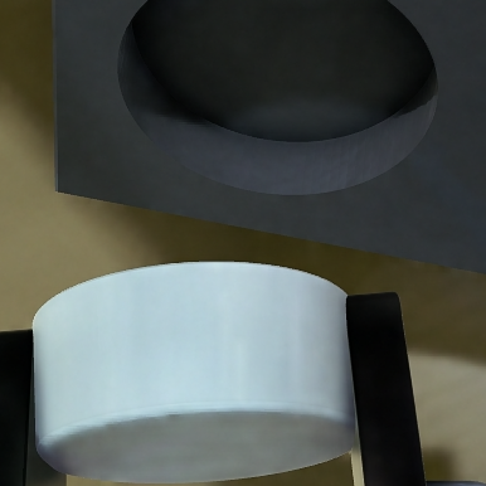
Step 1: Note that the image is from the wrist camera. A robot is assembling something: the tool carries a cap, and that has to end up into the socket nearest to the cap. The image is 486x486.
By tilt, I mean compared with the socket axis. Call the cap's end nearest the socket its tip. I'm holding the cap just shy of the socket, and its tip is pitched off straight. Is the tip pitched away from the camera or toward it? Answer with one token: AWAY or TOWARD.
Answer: TOWARD

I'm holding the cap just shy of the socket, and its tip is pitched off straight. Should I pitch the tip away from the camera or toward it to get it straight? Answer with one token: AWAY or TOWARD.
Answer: AWAY

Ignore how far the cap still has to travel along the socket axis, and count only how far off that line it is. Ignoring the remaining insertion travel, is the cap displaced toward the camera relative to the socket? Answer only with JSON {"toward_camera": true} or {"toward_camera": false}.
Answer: {"toward_camera": false}

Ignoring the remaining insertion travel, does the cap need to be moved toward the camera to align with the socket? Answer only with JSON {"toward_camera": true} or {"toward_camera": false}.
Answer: {"toward_camera": true}

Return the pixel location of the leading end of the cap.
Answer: [194, 322]

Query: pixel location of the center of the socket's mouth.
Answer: [275, 93]

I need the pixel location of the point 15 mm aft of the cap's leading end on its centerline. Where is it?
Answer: [200, 427]

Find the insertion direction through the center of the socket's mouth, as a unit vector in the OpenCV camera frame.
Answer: [0.13, -0.87, 0.48]

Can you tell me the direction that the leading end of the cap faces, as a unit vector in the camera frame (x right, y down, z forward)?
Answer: [-0.07, -0.95, 0.30]

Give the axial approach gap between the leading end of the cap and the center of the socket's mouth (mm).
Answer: 30.9 mm

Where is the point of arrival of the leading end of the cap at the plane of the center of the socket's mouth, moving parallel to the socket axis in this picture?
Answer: [223, 152]

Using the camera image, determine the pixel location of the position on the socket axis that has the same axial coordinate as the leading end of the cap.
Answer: [248, 272]
